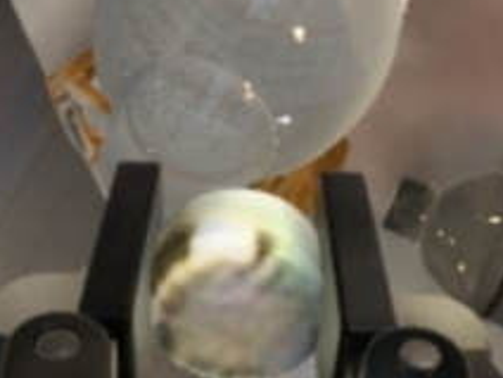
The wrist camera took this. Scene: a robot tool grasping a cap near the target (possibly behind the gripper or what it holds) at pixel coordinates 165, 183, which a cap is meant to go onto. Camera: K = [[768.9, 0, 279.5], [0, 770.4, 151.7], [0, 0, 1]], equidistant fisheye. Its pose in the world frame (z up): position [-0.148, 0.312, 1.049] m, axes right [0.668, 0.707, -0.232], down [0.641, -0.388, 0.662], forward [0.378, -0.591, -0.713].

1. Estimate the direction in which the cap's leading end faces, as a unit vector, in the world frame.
[0.07, -0.40, -0.91]

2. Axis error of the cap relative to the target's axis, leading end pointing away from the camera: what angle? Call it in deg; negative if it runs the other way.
23

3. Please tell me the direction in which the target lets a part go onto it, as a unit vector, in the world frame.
[0.00, 0.00, -1.00]

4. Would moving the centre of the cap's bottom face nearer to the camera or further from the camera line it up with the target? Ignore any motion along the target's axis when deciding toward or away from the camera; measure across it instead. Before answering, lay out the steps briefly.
Leading end at (238, 266), target at (165, 183)
Gap along the axis ≈ 7.7 mm
Pushed straight on, it lands at (251, 230)
Its miss has a component of 10.4 px further from the camera
Scale that way ≈ 3.95 px/mm
Offset = 10.4 / 3.95 = 2.6 mm
Final answer: Nearer

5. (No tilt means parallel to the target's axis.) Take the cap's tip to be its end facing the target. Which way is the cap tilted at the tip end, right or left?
Left

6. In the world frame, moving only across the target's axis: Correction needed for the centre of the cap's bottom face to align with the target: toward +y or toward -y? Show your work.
Move to the right ≈ -15.7 mm, along [0.88, 0.47, 0.00]
Move further from the camera ≈ -2.6 mm, along [0.47, -0.88, 0.00]
y: -15.7 × 0.47 + -2.6 × -0.88 = -5.1 mm
Final answer: -y

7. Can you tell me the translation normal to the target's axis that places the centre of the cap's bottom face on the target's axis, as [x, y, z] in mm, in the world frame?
[-15.1, -5.0, 0.0]

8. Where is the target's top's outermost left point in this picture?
(97, 154)

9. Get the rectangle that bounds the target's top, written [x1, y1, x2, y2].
[97, 125, 237, 234]

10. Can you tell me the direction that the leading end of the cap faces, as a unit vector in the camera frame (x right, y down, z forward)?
[-0.03, -0.40, 0.91]

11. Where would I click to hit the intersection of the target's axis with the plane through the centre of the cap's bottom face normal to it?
(149, 218)

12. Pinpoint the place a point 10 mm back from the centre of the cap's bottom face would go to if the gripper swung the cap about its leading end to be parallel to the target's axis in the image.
(220, 316)
